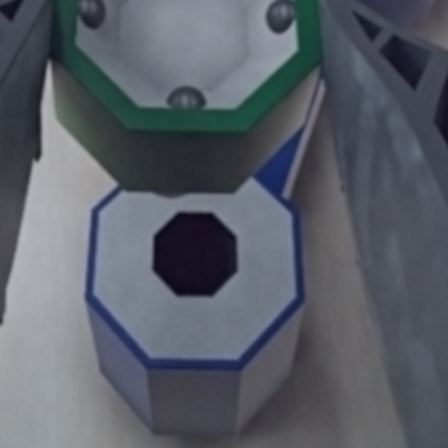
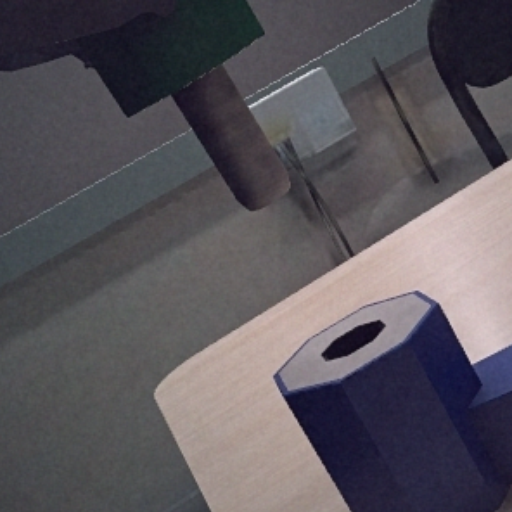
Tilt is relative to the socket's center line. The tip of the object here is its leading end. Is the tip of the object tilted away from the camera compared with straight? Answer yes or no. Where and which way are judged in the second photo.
yes

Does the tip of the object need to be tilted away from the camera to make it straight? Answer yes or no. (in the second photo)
no

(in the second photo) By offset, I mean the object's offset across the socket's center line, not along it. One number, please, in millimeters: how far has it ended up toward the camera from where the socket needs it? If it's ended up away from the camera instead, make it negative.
-3 mm

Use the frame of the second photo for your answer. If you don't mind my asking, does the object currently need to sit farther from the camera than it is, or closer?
closer

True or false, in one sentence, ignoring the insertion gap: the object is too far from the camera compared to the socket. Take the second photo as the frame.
True, it is too far from the camera.

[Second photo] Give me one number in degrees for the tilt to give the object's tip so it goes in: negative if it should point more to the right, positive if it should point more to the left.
+2°

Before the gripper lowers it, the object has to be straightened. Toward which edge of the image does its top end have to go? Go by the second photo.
Right

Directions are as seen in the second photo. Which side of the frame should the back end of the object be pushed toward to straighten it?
Right
